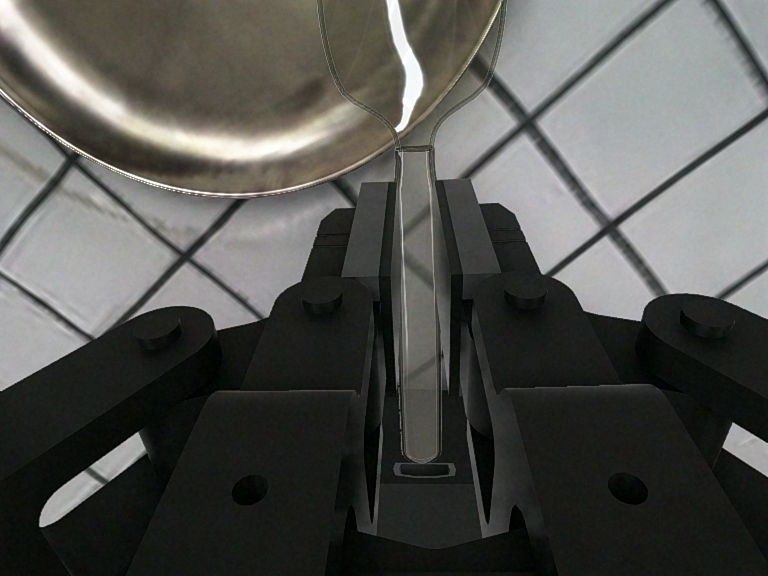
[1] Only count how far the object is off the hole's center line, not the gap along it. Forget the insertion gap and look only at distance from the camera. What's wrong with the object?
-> Too far from the camera.
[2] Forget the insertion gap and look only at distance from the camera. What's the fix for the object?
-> Move it toward the camera.
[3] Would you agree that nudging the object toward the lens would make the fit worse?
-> No
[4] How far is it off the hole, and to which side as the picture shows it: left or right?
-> 0.7 mm to the left
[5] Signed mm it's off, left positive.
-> 0.7 mm
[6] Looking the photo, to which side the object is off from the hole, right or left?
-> Left
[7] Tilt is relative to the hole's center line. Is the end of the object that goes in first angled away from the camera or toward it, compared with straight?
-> away
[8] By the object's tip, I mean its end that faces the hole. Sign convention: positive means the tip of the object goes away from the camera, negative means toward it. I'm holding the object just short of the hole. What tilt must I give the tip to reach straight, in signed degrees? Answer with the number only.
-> -5
